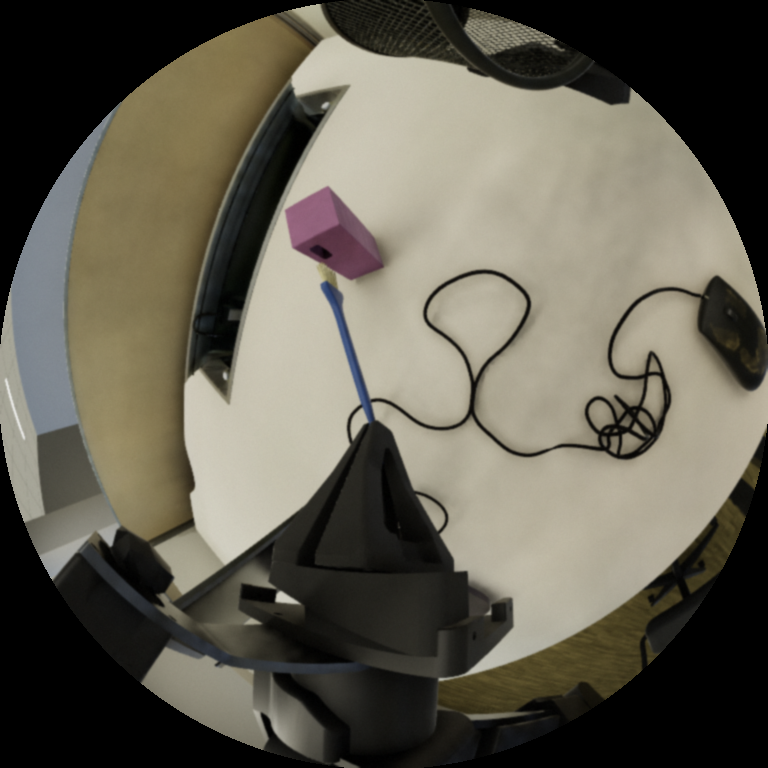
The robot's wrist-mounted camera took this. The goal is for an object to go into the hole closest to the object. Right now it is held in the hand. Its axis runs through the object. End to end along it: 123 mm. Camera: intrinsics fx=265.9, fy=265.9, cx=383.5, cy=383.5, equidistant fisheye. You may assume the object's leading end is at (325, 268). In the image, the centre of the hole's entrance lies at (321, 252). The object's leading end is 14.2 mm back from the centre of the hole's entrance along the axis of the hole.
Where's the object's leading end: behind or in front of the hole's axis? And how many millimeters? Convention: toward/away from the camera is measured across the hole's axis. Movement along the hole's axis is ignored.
in front, 2.8 mm
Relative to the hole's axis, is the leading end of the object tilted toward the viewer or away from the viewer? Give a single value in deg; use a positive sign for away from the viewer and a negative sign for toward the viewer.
14
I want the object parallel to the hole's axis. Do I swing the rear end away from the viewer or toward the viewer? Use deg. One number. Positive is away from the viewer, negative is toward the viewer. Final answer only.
14
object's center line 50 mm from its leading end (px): (345, 336)
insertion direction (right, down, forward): [-0.28, -0.96, -0.04]
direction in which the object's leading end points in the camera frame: [-0.31, -0.93, 0.19]
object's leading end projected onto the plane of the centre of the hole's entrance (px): (321, 250)
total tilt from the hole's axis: 14°
